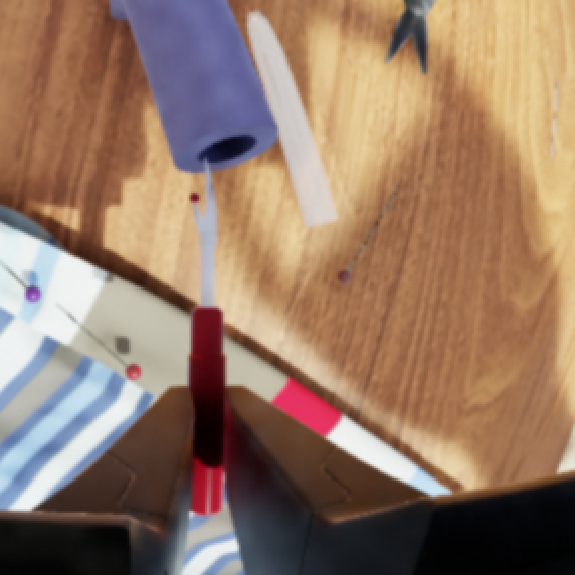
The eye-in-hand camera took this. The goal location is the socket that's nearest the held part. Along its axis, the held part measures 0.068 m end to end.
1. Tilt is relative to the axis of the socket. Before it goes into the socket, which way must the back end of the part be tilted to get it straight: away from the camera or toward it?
The back end must be tilted 8° toward the camera.
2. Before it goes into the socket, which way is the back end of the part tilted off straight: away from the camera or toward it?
The back end is tilted 8° away from the camera.
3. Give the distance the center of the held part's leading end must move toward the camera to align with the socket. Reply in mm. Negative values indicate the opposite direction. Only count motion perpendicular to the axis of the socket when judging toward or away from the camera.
-1.1
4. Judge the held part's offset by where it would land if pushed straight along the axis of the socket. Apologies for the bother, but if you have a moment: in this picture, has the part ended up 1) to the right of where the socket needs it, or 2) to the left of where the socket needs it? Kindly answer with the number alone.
2
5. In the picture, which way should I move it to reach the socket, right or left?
right
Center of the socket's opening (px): (227, 149)
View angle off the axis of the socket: 70°
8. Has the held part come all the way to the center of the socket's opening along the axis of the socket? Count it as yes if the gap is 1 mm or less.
Yes
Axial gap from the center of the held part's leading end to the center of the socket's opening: 0.7 mm
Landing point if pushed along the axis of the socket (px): (205, 154)
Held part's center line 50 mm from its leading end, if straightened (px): (283, 421)
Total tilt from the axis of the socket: 18°
